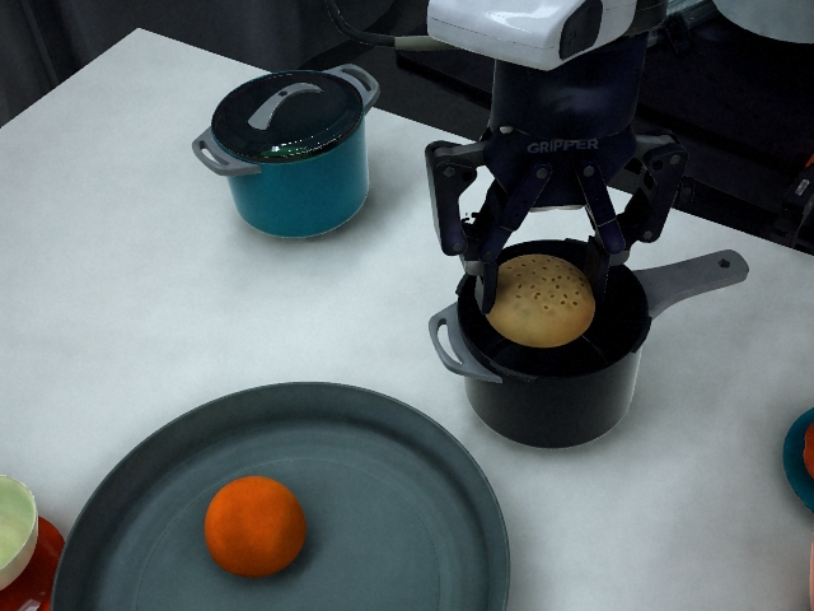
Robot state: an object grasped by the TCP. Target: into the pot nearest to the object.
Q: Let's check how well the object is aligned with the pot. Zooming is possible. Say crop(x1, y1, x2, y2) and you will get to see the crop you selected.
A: crop(370, 170, 720, 520)
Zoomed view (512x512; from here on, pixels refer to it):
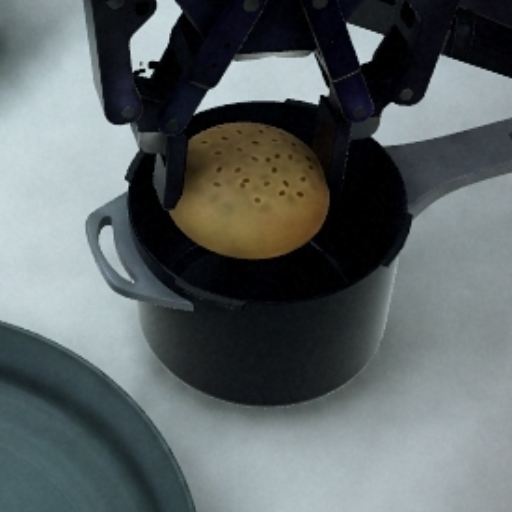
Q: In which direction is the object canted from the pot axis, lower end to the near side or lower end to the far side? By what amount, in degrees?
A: Near side, 1°
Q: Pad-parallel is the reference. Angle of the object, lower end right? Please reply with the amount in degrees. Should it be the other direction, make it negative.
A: 2
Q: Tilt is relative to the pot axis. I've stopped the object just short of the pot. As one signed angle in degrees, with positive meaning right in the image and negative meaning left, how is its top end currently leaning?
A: 6°
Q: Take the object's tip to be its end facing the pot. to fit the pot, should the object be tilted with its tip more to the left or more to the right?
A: right
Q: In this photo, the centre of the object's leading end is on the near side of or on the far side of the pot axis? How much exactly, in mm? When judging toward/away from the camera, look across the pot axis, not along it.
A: Near side, 4.4 mm
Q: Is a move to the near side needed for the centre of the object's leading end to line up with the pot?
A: No
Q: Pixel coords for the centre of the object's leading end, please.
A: (246, 198)
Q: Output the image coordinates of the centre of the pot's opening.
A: (266, 197)
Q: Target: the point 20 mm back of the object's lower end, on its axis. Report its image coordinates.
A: (252, 163)
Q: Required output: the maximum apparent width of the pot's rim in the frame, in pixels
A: 272 px
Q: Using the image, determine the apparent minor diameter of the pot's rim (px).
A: 198 px
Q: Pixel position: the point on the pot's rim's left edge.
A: (131, 191)
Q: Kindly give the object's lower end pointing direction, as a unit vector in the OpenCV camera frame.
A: [-0.03, 0.68, 0.73]
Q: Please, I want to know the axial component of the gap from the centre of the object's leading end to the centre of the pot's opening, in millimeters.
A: 4.0 mm
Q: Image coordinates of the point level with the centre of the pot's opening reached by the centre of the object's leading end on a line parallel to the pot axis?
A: (245, 204)
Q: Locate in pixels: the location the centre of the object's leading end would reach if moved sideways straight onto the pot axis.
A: (266, 190)
